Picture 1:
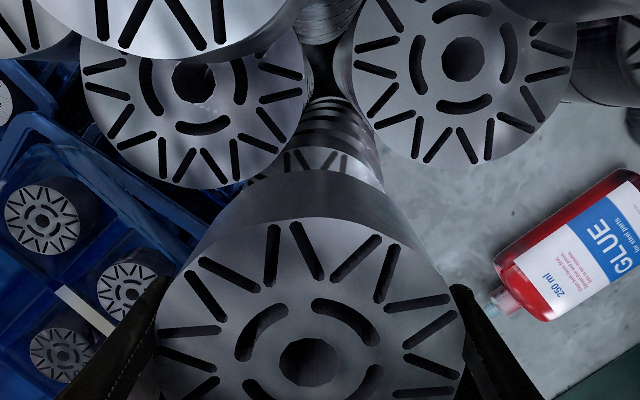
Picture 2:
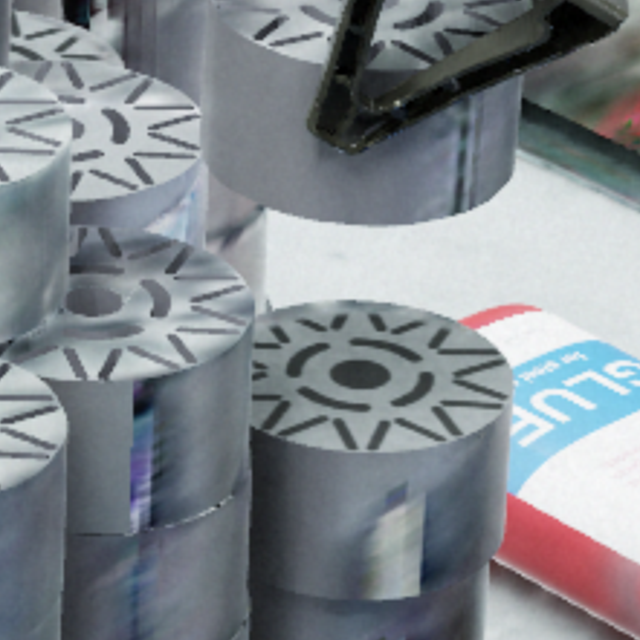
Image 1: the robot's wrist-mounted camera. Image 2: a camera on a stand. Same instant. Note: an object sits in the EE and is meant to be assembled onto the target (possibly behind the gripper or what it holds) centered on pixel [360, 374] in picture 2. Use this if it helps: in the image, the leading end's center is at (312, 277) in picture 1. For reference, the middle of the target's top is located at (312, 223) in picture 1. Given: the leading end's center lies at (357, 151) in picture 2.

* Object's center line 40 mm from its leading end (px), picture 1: (309, 361)
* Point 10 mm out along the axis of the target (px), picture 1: (312, 231)
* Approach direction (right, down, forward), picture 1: [0.00, -0.30, 0.95]
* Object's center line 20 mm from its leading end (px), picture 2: (362, 76)
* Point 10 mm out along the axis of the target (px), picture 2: (362, 338)
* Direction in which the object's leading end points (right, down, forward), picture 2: [-0.07, 0.87, 0.48]
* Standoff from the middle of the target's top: 60.3 mm
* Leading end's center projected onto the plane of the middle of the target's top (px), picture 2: (346, 373)
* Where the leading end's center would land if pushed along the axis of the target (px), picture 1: (314, 216)
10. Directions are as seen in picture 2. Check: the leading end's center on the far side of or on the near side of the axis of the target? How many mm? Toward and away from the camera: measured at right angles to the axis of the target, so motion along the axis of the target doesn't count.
Far side, 0.3 mm
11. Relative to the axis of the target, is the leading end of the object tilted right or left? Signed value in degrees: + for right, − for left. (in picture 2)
-1
